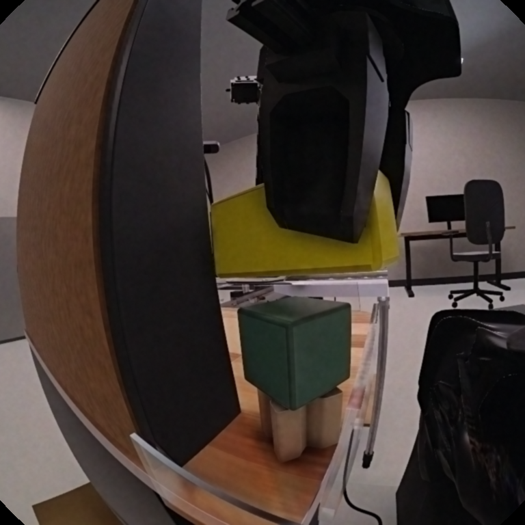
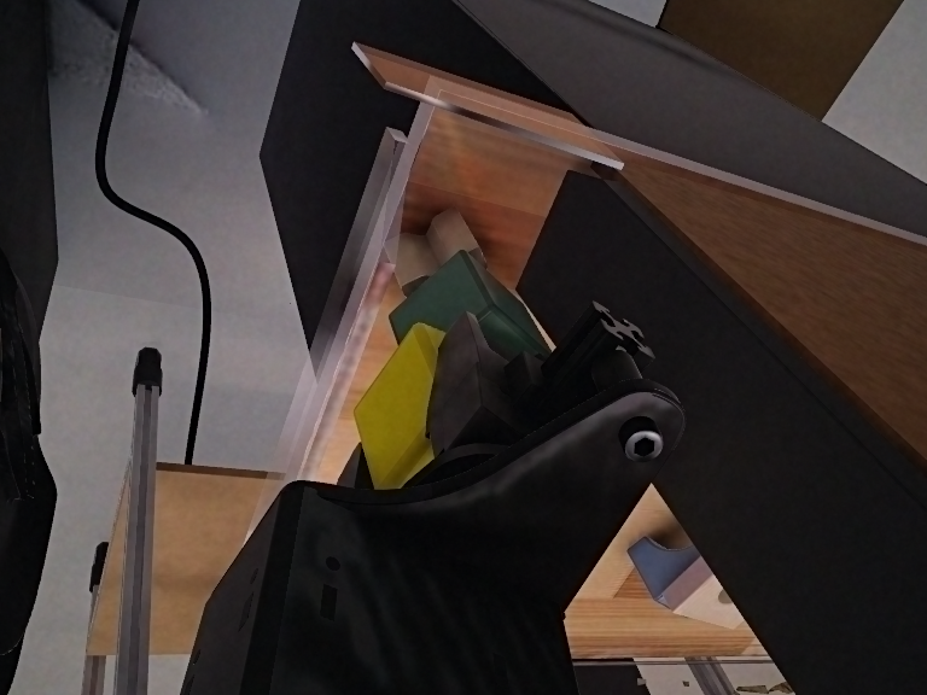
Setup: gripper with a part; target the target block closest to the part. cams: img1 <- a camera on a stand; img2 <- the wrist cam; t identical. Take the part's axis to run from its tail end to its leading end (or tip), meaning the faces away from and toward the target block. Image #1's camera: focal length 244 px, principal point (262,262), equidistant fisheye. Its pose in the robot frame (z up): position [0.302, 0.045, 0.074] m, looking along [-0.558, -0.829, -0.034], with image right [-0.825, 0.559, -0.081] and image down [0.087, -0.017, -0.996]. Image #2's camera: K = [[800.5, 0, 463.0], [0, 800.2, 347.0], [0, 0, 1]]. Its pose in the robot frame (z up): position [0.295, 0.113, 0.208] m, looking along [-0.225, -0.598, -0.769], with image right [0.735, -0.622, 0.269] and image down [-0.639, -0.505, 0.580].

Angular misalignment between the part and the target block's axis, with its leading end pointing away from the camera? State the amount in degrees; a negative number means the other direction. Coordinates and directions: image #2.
-1
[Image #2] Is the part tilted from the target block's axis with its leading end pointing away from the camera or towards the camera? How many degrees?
Towards, 1 degree
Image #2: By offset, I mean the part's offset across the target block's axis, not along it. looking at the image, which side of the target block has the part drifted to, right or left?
left
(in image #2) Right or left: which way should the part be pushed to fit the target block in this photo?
It should be pushed to the right.
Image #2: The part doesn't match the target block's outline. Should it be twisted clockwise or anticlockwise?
clockwise
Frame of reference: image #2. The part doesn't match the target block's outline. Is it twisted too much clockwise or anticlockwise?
anticlockwise
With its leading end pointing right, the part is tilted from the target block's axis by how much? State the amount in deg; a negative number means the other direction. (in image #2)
-1
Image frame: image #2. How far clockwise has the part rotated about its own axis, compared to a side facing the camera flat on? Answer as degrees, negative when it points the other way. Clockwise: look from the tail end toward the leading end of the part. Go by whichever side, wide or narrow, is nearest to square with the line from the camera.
-35
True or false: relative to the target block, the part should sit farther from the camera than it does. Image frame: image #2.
True
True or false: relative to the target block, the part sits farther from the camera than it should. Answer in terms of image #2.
False
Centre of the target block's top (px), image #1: (293,305)
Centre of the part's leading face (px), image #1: (303,271)
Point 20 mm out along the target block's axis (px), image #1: (288,247)
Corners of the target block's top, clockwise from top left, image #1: (235,307), (295,294), (353,301), (288,323)
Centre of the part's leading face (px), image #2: (483,401)
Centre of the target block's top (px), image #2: (486,372)
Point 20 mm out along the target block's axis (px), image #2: (510,423)
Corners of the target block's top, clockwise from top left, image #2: (407,380), (494,304), (561,364), (479,432)
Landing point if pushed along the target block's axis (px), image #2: (470,373)
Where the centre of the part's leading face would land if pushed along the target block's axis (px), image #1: (305,305)
